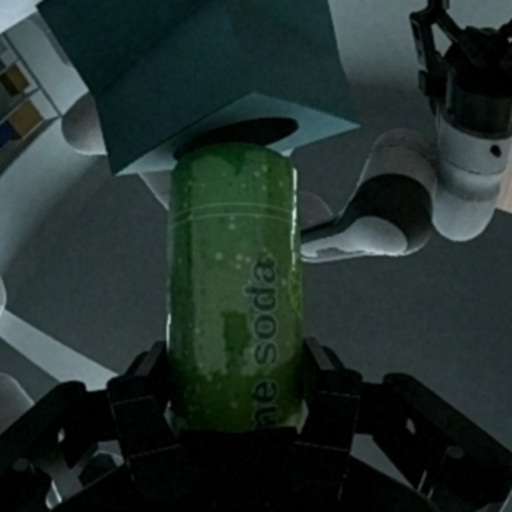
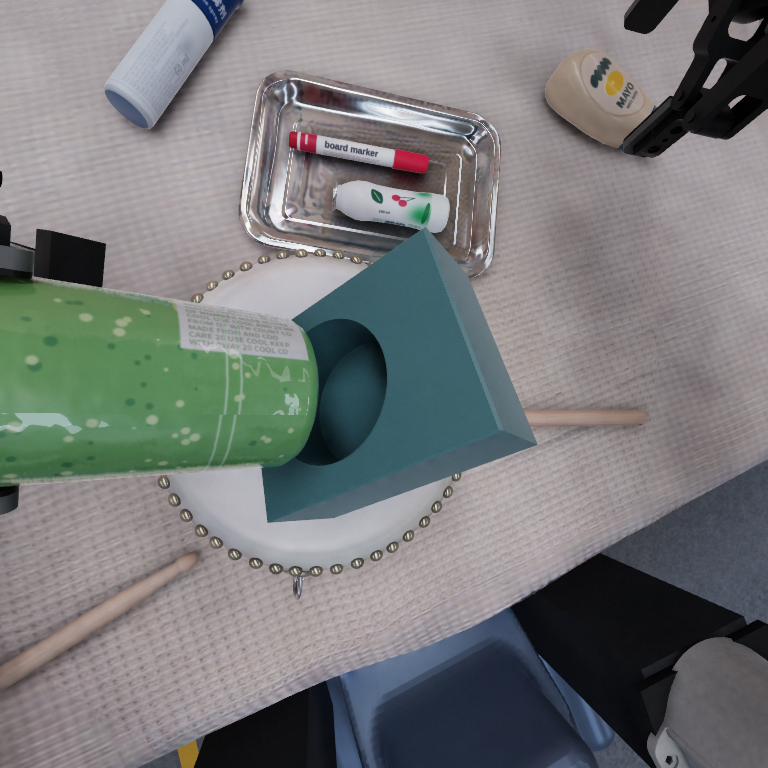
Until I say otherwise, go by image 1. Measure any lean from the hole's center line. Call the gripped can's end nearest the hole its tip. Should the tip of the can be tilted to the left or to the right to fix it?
The tip should be tilted to the left.
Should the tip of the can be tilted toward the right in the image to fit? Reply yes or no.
no
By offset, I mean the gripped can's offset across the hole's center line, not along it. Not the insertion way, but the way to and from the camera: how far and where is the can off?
4.3 mm too close to the camera
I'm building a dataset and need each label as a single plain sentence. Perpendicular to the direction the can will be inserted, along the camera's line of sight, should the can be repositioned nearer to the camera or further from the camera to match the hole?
It should be repositioned further from the camera.
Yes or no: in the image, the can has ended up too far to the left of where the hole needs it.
Yes
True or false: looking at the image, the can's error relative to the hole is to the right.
False
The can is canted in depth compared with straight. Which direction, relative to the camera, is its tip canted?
Away from the camera
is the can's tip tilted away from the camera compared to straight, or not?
yes
